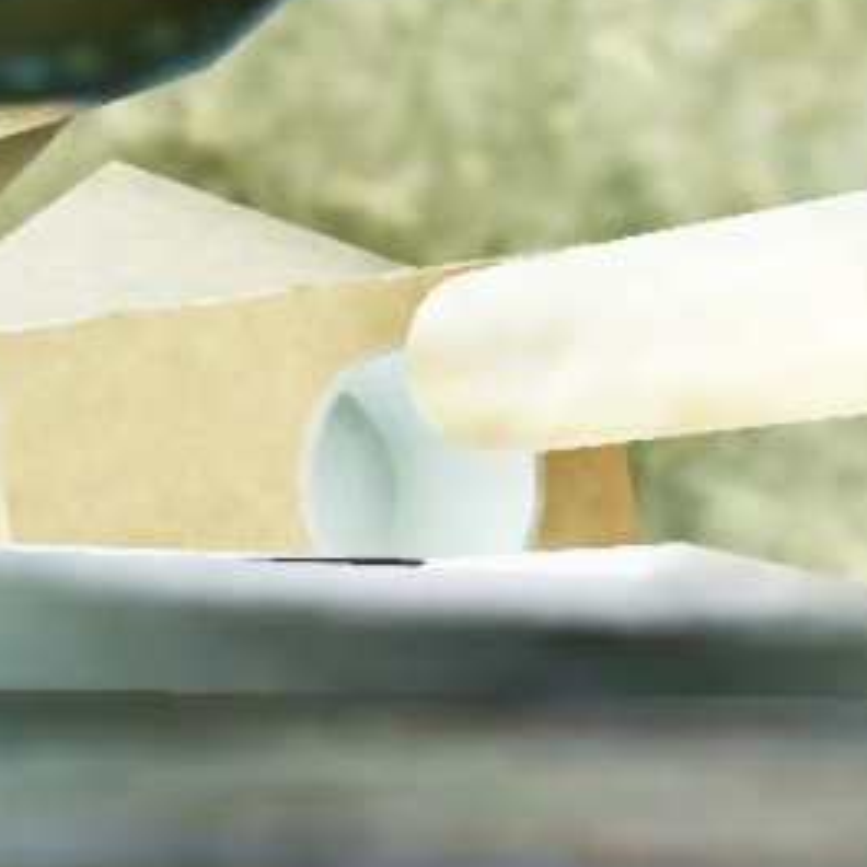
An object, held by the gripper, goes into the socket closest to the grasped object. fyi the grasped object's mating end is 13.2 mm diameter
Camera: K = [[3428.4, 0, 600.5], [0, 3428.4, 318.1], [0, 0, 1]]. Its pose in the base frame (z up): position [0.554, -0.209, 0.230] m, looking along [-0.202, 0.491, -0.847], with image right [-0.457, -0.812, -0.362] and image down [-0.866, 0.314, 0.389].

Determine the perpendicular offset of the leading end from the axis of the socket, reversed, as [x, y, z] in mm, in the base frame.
[-5.8, 2.5, 4.8]
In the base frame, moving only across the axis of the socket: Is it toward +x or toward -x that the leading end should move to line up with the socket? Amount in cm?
-x, 0.58 cm
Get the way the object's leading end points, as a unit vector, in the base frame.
[-0.01, 0.87, -0.49]
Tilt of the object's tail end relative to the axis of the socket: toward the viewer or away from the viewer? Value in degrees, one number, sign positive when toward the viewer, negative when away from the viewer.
1
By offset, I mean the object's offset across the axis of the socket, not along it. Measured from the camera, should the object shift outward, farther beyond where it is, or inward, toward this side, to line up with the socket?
Inward
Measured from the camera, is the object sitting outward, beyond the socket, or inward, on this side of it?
Outward
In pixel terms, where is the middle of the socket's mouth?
(423, 479)
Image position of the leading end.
(476, 365)
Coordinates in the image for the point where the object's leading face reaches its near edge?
(395, 375)
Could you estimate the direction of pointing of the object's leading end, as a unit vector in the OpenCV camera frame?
[-0.52, 0.09, 0.85]
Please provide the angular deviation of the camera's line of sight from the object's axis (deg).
30°
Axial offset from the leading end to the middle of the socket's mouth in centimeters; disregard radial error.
0.49 cm
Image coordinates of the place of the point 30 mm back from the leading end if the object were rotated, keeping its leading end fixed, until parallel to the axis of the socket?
(722, 326)
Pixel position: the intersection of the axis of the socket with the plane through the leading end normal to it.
(459, 475)
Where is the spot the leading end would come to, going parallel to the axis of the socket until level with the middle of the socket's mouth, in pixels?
(441, 371)
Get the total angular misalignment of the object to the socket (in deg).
1°
